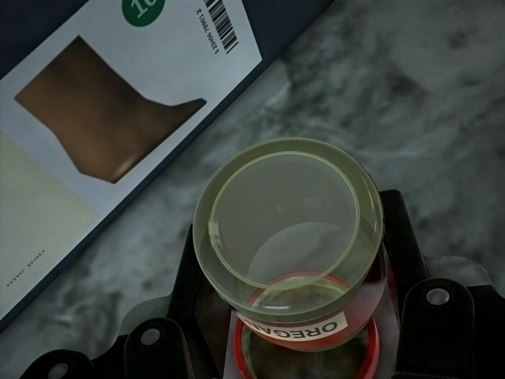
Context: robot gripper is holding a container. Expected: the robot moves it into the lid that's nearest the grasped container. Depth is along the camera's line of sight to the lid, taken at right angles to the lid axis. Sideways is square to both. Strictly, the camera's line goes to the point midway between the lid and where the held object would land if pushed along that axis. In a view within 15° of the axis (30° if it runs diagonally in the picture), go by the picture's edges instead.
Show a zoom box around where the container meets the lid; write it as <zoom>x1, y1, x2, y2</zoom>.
<zoom>210, 89, 500, 379</zoom>
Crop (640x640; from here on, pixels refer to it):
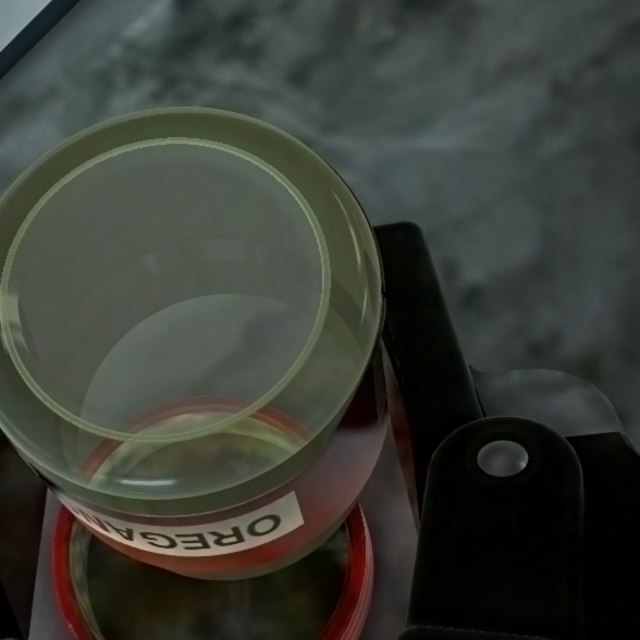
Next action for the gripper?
Move the container 10.1 mm left and 9.0 mm toward the camera. Then guide it straight in.
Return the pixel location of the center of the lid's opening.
(203, 543)
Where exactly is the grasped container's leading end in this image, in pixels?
(222, 429)
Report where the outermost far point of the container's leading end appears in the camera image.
(152, 315)
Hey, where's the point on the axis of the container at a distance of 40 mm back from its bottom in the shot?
(172, 313)
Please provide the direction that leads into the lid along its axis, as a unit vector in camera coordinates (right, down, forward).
[0.25, 0.46, 0.85]
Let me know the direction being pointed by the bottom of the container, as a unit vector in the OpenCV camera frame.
[0.22, 0.46, 0.86]
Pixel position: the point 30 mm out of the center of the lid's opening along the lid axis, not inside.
(159, 480)
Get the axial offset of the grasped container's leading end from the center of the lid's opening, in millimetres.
9.9 mm
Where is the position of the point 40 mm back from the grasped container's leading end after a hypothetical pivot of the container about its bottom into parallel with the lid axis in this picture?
(162, 310)
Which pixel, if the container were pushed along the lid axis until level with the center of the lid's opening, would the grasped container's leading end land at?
(234, 452)
